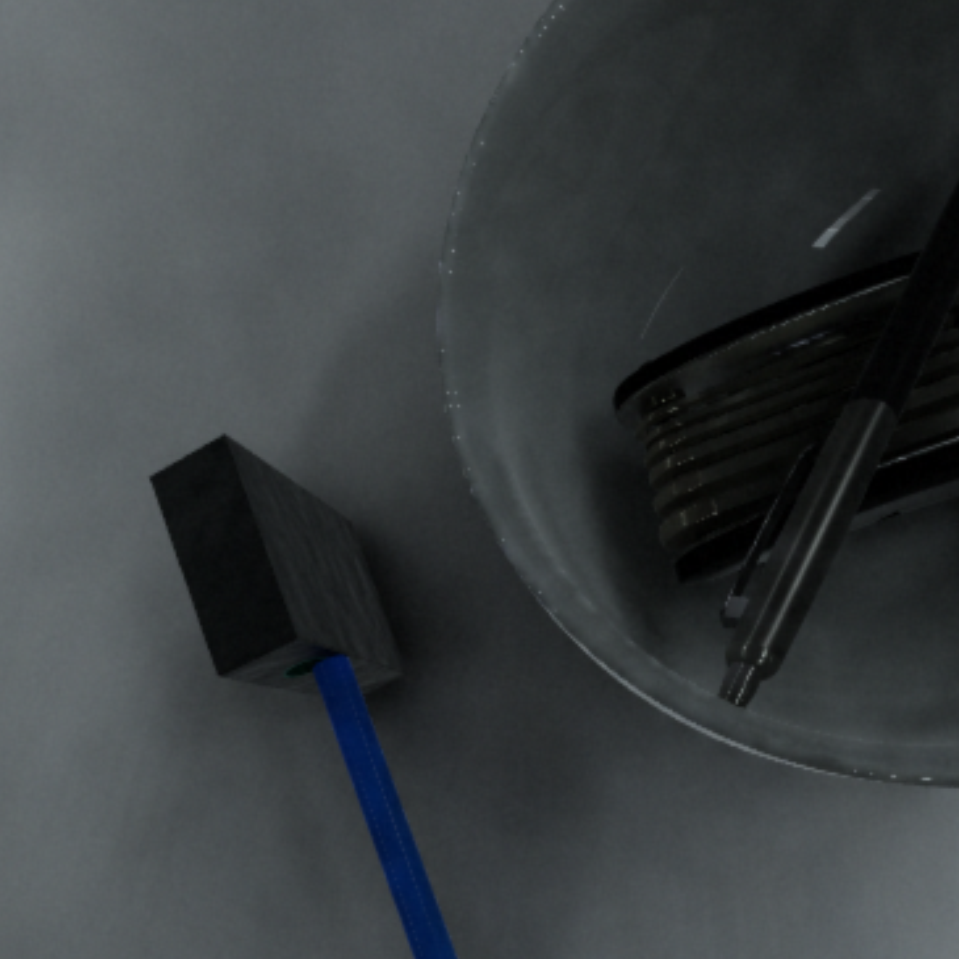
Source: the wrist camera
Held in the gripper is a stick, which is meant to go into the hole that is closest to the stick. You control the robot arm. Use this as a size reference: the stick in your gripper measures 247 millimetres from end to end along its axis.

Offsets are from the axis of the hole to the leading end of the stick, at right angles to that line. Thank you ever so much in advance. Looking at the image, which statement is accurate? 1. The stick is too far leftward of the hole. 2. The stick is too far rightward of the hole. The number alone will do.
2

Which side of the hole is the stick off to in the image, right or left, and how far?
Right, 4.9 mm

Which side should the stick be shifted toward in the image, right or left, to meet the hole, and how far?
Left, 4.9 mm

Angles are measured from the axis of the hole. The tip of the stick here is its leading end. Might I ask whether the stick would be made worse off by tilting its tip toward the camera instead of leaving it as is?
No

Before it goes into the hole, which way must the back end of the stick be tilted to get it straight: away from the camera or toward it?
The back end must be tilted 5° away from the camera.
